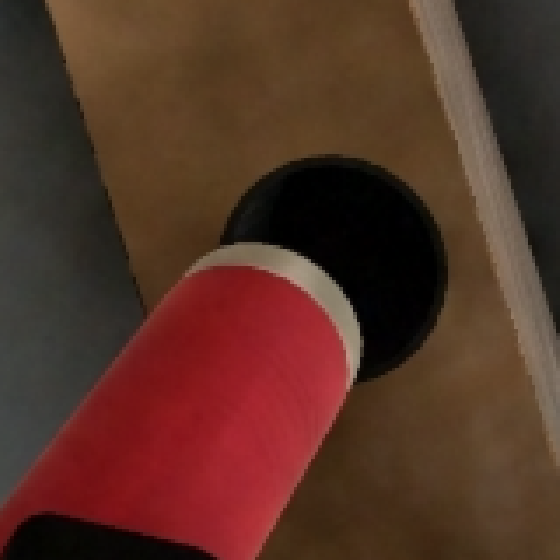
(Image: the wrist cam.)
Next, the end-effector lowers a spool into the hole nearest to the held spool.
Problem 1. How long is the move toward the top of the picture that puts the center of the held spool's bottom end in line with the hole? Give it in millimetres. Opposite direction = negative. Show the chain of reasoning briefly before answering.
Leading end at (268, 329), hole at (331, 270)
Gap along the axis ≈ 34.7 mm
Pushed straight in, it lands at (326, 267)
Its miss has a component of 2.7 px toward the top of the picture
Scale that way ≈ 9.76 px/mm
Offset = 2.7 / 9.76 = 0.3 mm
Answer: -0.3

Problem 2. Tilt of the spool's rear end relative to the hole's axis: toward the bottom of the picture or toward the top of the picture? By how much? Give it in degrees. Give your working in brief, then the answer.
Leading end at (268, 329)
20 mm back along its center line: (186, 452)
If it were straight, that would be at (223, 376)
The difference has a component of 81.3 px toward the bottom of the picture
At about 12.82 px/mm, that's 81.3 / 12.82 = 6.3 mm
Its rear end leans asin(6.3 / 20) = 18° that way, so its leading end points toward the top of the picture
Answer: Down, 18°
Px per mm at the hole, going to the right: 9.8
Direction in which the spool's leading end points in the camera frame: [0.32, -0.39, 0.86]
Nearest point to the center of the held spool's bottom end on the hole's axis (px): (274, 332)
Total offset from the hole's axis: 0.6 mm
